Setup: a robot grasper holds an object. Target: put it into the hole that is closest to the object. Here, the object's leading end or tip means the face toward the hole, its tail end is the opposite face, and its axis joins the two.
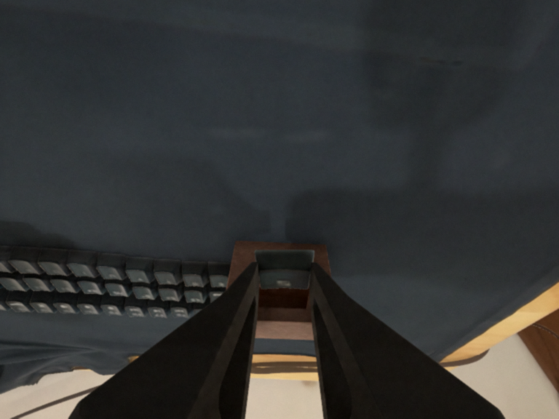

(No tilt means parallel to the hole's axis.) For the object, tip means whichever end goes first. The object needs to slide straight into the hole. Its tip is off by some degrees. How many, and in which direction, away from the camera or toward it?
3 degrees, toward the camera.

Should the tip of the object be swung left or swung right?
It should be swung left.
